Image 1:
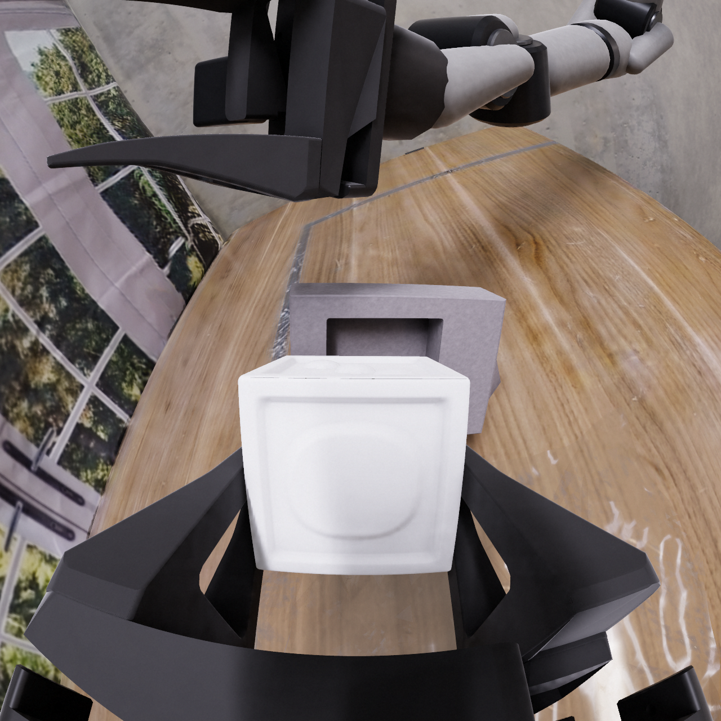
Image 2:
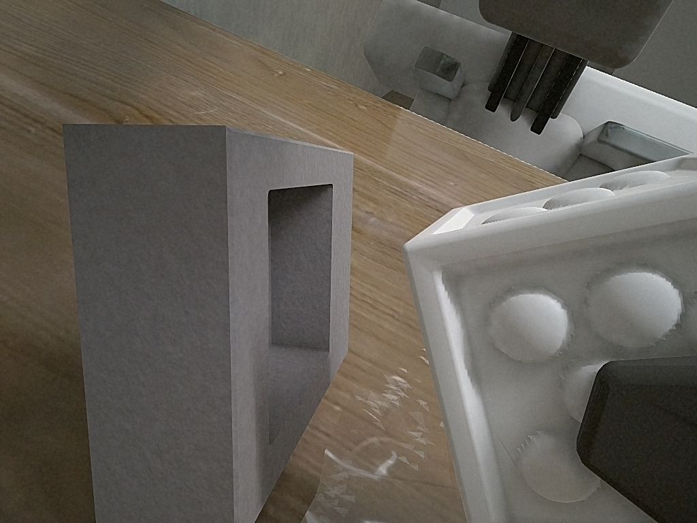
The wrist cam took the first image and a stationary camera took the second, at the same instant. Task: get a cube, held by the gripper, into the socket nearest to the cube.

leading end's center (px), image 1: [355, 426]
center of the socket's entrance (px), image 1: [383, 373]
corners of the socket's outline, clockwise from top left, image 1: [326, 318], [443, 318], [430, 419], [326, 425]
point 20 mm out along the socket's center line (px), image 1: [393, 393]
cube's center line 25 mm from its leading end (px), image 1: [354, 449]
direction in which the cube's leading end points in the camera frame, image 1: [0.00, -0.10, 0.99]
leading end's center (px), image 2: [459, 349]
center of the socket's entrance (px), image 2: [306, 293]
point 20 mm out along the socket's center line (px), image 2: [384, 299]
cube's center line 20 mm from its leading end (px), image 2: [565, 337]
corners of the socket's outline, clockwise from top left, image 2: [267, 190], [333, 183], [329, 354], [269, 448]
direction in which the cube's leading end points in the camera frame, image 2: [-0.91, 0.19, 0.38]
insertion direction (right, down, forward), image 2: [-0.98, -0.06, 0.19]
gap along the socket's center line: 3.80 cm
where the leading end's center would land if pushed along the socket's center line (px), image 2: [282, 332]
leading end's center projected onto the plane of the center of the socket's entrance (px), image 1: [344, 382]

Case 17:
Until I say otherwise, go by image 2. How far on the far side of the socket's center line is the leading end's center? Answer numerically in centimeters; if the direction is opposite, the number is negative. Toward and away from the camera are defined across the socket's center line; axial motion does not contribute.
-1.60

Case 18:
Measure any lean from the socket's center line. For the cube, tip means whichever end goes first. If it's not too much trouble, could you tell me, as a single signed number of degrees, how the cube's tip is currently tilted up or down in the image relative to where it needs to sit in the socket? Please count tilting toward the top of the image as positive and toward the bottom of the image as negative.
-13°

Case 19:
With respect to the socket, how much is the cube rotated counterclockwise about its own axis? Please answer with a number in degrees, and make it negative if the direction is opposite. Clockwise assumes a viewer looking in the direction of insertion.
+1

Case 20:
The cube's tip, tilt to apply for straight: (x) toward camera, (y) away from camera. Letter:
x

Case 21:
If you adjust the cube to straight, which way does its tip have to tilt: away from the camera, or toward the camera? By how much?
Toward the camera, 13 degrees

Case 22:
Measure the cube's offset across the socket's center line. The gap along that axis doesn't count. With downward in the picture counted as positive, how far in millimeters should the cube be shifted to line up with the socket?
-9.6 mm

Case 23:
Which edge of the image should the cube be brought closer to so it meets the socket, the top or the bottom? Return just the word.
top

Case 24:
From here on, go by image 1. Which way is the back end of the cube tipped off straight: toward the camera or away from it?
The back end is tipped toward the camera.

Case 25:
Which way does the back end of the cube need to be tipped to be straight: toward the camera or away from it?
The back end needs to be tipped away from the camera.

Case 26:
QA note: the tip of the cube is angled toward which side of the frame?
Right

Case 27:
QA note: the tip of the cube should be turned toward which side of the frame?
Left

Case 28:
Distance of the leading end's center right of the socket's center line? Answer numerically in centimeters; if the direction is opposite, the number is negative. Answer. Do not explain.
-1.85

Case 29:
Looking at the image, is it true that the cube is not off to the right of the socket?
Yes
